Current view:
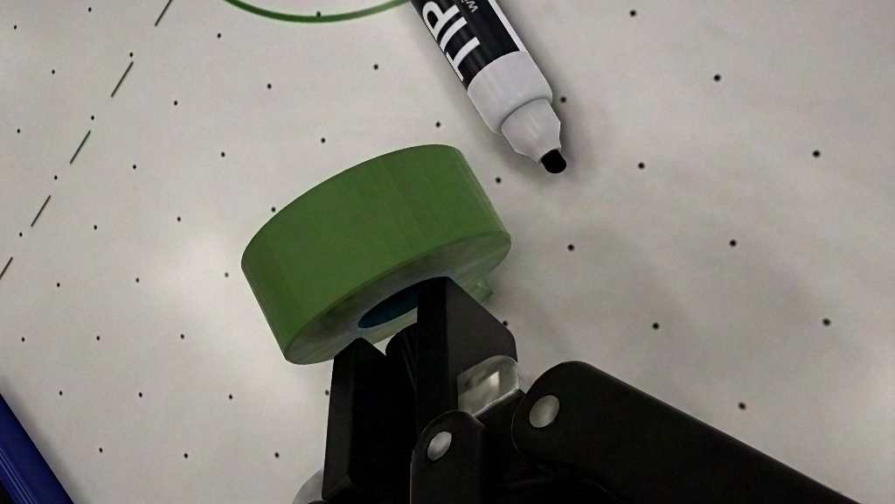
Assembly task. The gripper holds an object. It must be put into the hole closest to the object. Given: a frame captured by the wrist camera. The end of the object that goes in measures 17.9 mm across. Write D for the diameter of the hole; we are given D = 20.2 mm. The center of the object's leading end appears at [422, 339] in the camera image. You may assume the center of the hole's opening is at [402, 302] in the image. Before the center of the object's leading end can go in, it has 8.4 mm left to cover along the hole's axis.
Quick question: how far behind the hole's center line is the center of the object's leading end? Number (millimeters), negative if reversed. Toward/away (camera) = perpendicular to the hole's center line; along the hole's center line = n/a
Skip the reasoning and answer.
0.1
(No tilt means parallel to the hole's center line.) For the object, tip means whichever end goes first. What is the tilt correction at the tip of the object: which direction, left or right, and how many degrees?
Left, 6.6°
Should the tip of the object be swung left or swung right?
It should be swung left.
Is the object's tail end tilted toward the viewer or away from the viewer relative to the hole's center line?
Toward
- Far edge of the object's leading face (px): [430, 355]
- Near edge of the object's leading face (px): [415, 321]
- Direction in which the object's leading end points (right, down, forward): [-0.33, -0.78, 0.53]
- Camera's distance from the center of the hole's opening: 16.9 cm
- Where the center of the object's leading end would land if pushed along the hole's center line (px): [403, 302]
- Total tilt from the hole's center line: 18.6 degrees
